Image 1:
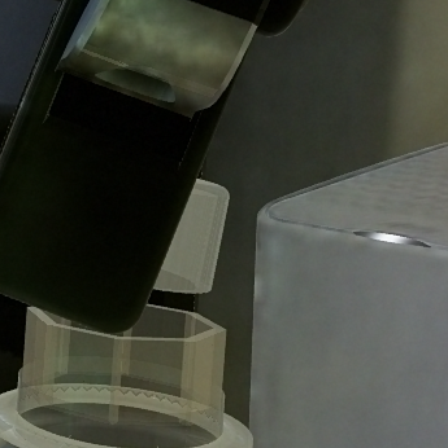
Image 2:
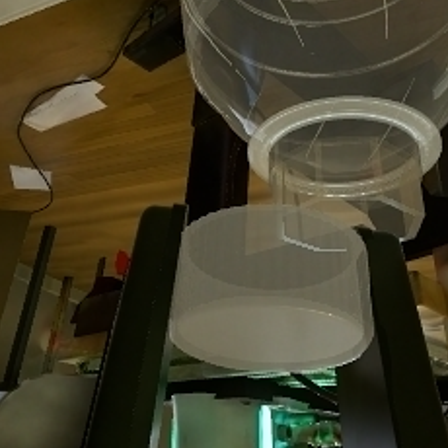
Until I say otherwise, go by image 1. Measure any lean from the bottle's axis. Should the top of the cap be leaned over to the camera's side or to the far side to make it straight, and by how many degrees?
To the camera's side, 2 degrees.
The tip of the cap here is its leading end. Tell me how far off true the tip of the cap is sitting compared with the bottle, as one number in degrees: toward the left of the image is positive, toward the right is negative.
8°
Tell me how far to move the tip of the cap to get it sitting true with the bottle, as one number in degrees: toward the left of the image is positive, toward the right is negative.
-8°
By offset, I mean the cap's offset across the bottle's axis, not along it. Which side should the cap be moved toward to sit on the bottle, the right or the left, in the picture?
right
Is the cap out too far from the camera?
Yes
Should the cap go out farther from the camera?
No
